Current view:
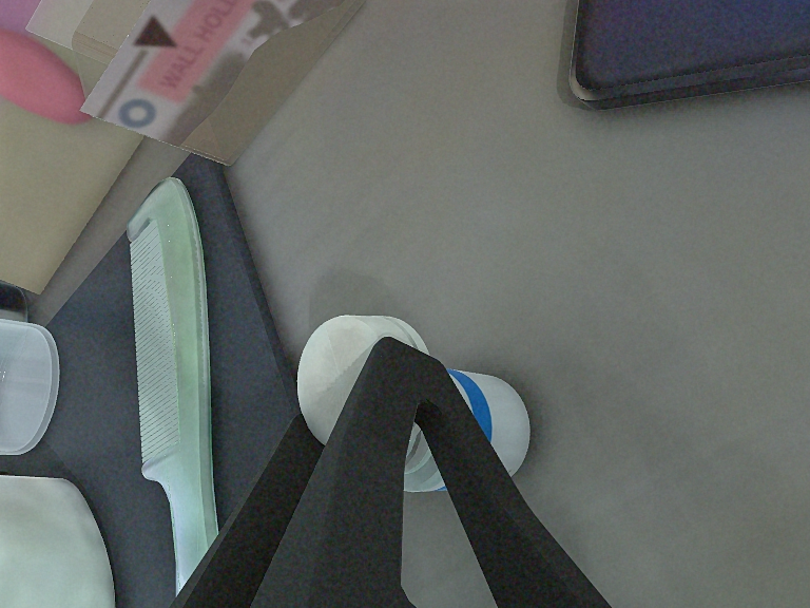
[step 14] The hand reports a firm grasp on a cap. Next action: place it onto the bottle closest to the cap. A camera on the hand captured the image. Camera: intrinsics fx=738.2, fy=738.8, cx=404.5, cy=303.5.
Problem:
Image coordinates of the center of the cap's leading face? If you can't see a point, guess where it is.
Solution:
(382, 382)
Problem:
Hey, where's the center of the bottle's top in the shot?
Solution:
(384, 425)
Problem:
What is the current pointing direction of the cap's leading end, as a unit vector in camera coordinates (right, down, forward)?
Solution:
[0.65, 0.06, 0.76]
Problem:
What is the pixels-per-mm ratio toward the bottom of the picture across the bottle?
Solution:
4.6
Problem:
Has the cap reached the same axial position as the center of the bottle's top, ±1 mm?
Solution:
no
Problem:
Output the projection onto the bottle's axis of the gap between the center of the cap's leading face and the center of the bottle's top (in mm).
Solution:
9 mm
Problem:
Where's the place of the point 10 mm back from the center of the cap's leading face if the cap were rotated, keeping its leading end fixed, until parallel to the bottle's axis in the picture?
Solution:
(348, 378)
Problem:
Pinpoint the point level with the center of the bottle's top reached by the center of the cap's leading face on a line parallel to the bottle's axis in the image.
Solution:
(410, 385)
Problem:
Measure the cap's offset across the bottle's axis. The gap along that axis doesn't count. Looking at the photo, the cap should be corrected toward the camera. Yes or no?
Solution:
No
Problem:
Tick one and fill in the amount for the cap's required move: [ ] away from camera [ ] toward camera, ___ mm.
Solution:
Away from camera, 7 mm
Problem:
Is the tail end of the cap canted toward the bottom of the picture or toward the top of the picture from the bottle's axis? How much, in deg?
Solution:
down, 6°
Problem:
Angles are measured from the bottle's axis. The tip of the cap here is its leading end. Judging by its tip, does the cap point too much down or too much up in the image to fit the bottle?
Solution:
up
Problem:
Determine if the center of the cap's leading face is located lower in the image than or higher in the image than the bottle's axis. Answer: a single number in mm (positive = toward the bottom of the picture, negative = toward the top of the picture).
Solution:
-9
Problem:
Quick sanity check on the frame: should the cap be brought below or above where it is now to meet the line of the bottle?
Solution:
Below
